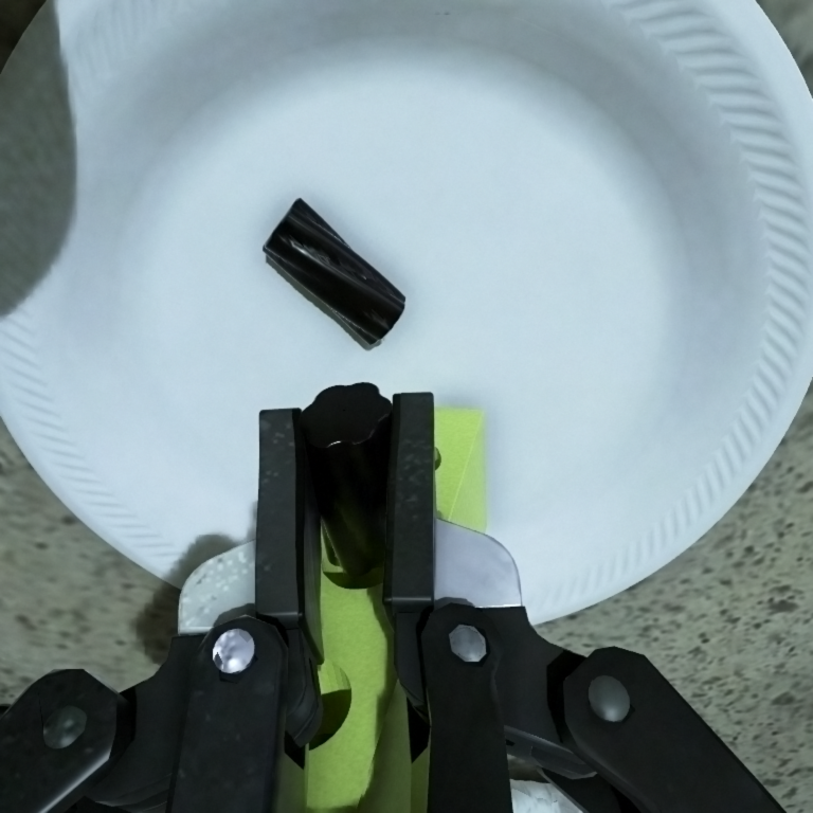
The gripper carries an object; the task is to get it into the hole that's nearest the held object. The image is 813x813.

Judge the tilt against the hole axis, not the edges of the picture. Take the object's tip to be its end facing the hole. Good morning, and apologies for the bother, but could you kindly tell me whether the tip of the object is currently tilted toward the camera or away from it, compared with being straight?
Away

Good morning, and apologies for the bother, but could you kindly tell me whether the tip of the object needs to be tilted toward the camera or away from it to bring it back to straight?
Toward

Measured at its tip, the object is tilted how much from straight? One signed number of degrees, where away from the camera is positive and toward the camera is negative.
+13°
